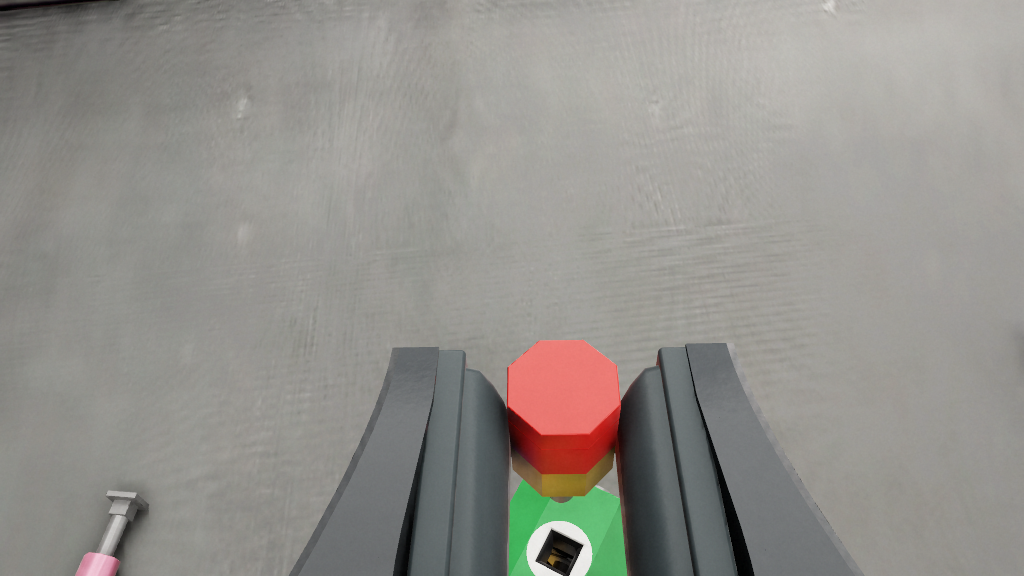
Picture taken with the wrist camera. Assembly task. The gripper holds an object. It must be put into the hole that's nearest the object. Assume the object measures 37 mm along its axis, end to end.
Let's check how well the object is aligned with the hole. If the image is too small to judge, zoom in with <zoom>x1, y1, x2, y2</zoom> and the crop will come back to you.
<zoom>470, 366, 680, 576</zoom>
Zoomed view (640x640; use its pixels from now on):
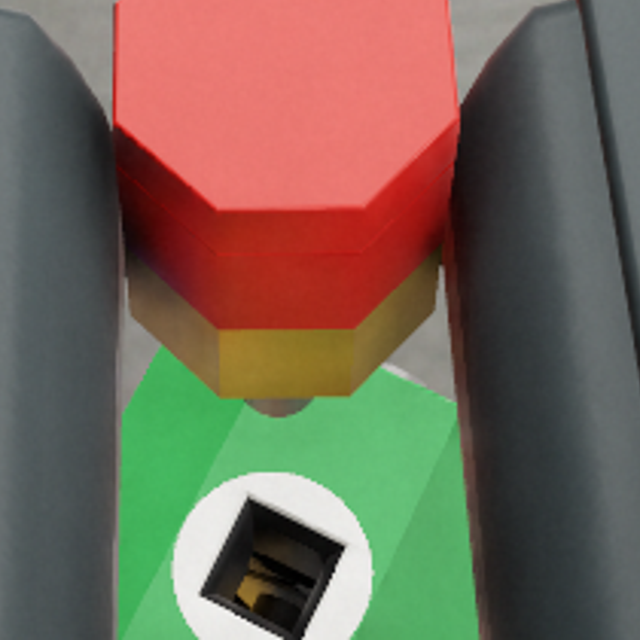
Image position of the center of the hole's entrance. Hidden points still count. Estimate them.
(272, 569)
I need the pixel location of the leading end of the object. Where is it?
(277, 390)
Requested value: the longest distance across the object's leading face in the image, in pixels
78 px
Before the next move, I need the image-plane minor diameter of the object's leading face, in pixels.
73 px
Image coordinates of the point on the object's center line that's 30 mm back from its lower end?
(281, 133)
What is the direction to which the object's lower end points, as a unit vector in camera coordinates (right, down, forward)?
[0.04, 0.63, 0.77]
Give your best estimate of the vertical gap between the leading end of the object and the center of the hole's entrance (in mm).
20.3 mm
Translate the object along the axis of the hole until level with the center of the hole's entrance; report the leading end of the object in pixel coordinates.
(278, 515)
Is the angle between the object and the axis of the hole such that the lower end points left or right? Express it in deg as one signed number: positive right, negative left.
-0.7
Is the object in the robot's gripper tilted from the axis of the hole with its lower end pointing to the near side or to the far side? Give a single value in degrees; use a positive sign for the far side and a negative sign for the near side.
-0.9
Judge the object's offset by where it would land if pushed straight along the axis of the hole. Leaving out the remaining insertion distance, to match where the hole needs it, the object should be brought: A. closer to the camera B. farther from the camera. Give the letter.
A
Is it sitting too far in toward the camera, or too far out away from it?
Too far out away from it
